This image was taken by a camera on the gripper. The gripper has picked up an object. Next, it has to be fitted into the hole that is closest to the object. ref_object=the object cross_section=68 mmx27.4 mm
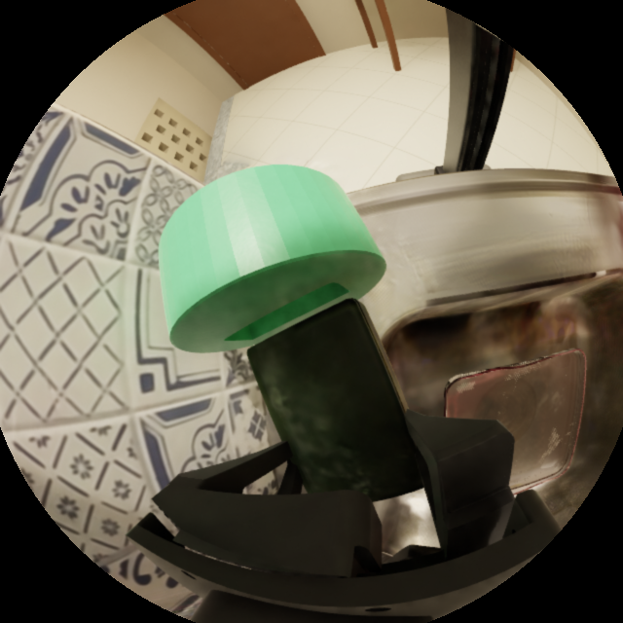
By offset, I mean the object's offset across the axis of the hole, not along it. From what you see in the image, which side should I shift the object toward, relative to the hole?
The left
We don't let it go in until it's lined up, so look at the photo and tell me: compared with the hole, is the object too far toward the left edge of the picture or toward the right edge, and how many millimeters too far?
Toward the right edge, 7 mm
